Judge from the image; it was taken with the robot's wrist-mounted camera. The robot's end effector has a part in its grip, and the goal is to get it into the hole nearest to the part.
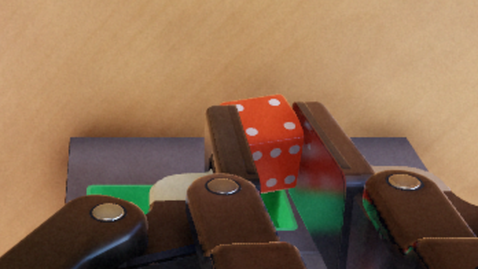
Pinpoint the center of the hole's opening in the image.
[253, 206]
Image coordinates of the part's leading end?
[256, 171]
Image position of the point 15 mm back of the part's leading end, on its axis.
[263, 117]
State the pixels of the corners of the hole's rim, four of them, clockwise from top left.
[214, 186], [280, 186], [294, 228], [223, 228]
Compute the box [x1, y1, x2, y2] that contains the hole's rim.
[214, 186, 294, 228]
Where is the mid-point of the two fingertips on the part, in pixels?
[260, 143]
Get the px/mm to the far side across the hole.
2.5
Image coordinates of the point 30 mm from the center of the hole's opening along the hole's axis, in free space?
[265, 92]
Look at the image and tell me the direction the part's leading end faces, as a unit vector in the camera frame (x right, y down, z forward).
[0.02, 0.82, 0.58]
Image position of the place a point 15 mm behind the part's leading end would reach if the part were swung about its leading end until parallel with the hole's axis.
[262, 112]
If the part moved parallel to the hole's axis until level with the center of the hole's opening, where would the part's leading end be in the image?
[251, 215]
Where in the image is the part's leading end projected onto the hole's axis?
[257, 163]
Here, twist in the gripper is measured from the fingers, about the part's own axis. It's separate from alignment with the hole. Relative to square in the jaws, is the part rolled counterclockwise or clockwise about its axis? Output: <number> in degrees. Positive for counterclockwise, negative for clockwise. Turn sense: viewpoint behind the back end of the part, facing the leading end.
11
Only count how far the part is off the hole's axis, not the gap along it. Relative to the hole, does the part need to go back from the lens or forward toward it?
Back from the lens, 3.3 mm.
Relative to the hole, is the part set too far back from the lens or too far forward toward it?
Too far forward toward the lens, 3.3 mm.
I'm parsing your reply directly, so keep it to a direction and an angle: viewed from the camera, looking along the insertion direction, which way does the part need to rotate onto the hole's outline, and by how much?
clockwise 12°
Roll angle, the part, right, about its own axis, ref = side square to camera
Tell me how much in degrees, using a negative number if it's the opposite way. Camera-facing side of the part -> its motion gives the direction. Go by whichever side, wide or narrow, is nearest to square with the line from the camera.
26
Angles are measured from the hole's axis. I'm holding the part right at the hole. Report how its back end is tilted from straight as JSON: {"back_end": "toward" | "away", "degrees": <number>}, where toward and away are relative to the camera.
{"back_end": "toward", "degrees": 8}
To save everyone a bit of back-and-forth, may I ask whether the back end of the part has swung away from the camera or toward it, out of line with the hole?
Toward
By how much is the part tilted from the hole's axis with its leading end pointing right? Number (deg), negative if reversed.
-1
